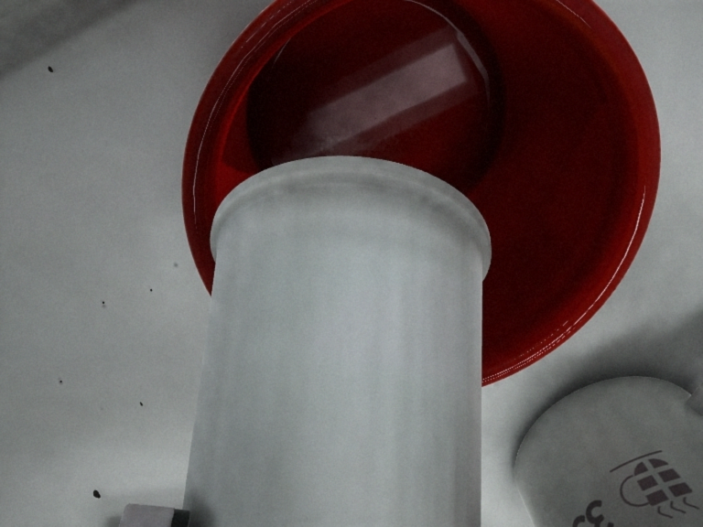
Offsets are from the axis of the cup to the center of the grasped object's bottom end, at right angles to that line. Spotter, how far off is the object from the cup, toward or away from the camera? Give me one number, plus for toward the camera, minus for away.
+5.6 mm
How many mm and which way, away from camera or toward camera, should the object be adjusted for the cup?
5.6 mm away from the camera.
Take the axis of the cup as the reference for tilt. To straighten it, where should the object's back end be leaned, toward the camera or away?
It should be leaned toward the camera.
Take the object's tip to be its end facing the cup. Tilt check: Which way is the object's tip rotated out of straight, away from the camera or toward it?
The tip is rotated 27° toward the camera.
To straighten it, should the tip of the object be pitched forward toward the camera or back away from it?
The tip should be pitched back away from the camera.
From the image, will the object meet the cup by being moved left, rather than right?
No
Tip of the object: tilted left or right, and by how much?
Right by 17°
